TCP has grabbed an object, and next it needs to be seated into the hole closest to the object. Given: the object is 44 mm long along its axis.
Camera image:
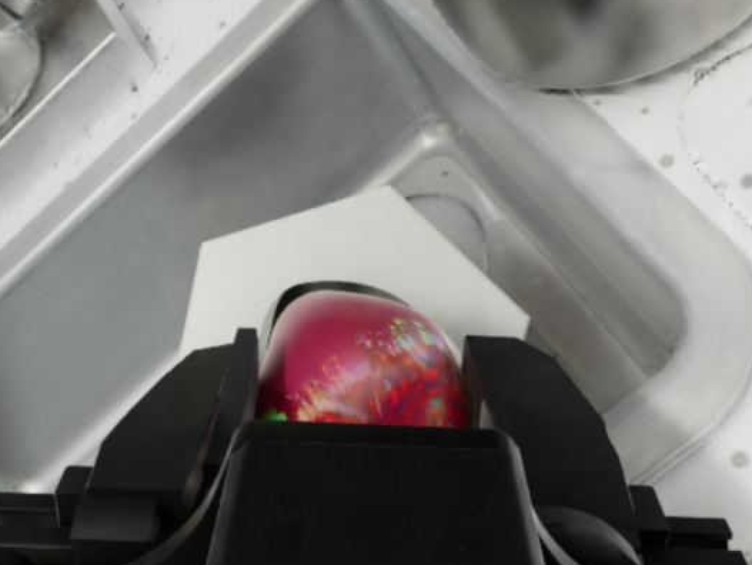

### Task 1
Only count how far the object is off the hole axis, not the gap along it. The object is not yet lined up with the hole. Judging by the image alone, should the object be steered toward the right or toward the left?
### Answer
Toward the left

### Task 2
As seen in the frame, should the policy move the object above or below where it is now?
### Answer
Below

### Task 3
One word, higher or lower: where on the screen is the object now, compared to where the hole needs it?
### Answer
higher
